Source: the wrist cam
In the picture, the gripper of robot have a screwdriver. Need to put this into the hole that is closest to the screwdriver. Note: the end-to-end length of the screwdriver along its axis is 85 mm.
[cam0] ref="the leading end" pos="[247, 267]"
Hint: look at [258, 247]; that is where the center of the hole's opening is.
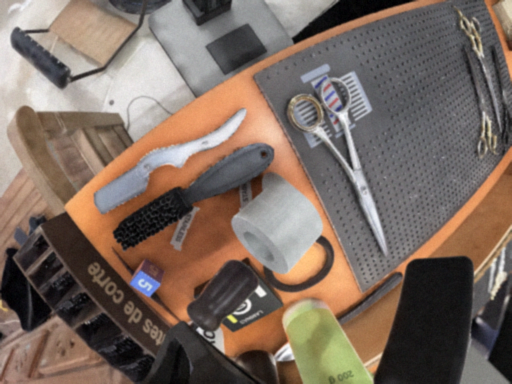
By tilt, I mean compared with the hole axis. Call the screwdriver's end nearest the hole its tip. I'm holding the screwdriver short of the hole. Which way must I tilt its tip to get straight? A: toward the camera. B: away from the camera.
B
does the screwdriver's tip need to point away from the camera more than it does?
yes
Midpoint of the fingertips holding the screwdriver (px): [180, 329]
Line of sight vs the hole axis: 72 deg
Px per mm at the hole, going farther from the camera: 0.5
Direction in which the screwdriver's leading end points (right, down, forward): [0.63, -0.65, 0.42]
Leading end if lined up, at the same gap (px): [242, 262]
